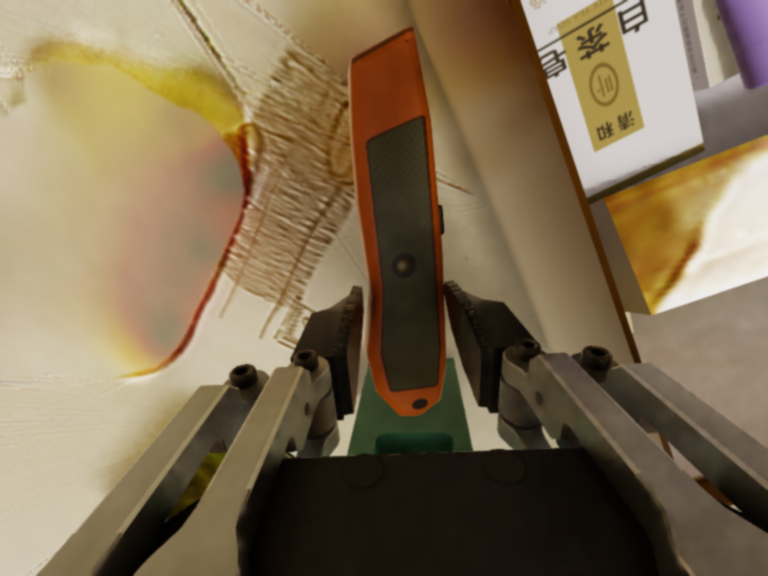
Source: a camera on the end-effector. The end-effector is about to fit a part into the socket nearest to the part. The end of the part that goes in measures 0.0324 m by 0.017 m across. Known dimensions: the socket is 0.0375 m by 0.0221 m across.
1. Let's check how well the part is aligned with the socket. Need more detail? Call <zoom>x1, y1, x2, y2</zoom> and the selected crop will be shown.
<zoom>180, 150, 550, 520</zoom>
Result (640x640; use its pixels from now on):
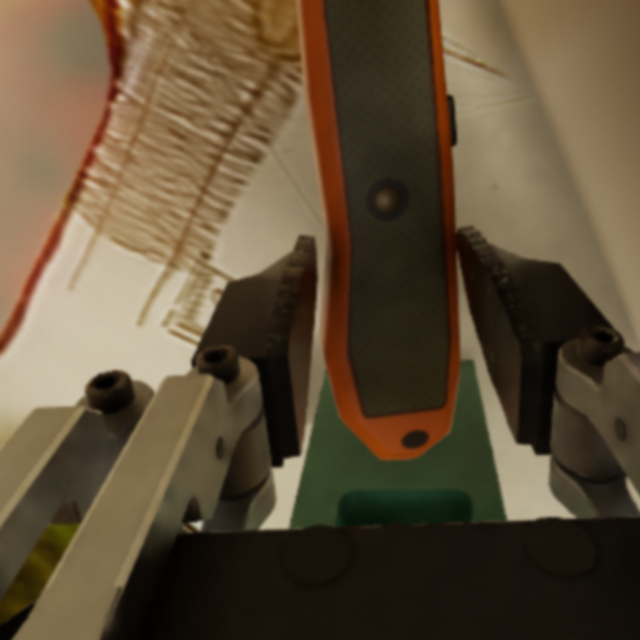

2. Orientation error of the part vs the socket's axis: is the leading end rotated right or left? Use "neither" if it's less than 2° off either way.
neither

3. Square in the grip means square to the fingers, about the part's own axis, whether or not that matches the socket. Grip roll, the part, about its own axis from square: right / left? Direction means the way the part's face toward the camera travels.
Right

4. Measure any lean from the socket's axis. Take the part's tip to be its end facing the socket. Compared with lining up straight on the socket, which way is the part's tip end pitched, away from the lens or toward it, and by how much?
Toward the lens, 2°

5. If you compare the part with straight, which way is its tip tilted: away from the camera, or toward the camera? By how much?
Toward the camera, 2 degrees

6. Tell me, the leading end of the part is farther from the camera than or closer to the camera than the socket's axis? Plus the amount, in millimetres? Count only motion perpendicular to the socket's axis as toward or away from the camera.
Farther, 6 mm

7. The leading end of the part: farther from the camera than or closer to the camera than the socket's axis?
Farther

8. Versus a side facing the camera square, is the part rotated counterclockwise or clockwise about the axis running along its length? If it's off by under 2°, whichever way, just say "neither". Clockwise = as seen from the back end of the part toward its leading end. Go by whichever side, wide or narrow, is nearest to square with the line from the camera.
Counterclockwise

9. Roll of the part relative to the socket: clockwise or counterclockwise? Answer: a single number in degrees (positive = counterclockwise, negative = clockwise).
15

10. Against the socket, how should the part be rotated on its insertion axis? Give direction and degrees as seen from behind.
Clockwise 15°

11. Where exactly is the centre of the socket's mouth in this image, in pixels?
(404, 520)

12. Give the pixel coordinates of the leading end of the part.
(400, 446)

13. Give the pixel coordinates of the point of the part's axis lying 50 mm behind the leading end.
(385, 271)

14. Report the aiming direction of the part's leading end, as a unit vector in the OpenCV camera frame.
[0.10, 0.95, 0.29]

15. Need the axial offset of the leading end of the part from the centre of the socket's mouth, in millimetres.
20 mm

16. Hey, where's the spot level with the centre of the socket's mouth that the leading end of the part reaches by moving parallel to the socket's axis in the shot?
(404, 503)
